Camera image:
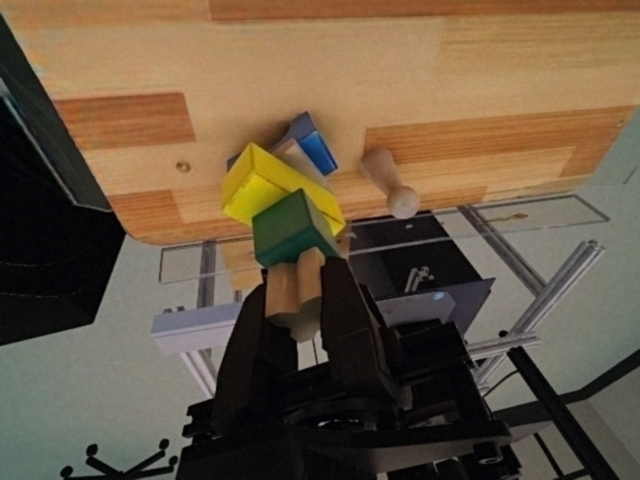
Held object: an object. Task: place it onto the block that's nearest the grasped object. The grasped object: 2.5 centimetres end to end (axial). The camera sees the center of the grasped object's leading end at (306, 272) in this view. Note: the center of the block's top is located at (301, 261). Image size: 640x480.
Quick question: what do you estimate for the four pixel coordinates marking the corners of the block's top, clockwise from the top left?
(253, 260), (313, 225), (344, 263), (291, 291)
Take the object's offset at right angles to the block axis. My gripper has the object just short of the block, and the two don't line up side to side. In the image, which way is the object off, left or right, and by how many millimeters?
Right, 1.1 mm
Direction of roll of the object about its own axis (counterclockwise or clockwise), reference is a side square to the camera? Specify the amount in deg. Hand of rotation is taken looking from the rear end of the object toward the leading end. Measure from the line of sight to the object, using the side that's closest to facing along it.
counterclockwise, 30.7°
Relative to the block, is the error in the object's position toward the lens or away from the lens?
Away from the lens
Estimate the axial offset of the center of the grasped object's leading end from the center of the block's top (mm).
3.3 mm
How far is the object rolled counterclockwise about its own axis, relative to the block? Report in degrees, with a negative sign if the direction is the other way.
1.3
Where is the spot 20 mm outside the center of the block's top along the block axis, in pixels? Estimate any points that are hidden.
(309, 298)
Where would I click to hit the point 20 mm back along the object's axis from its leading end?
(308, 311)
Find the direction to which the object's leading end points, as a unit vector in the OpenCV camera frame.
[-0.06, -0.69, 0.72]
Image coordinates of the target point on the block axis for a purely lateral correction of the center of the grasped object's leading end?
(302, 267)
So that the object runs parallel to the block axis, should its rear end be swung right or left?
right
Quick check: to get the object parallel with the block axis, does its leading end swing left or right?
left
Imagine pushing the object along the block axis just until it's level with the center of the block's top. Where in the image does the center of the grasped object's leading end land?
(305, 267)
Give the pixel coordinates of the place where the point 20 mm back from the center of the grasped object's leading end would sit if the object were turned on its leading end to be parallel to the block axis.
(315, 310)
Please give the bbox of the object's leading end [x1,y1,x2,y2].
[266, 245, 343, 296]
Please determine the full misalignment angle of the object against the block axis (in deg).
8.3°
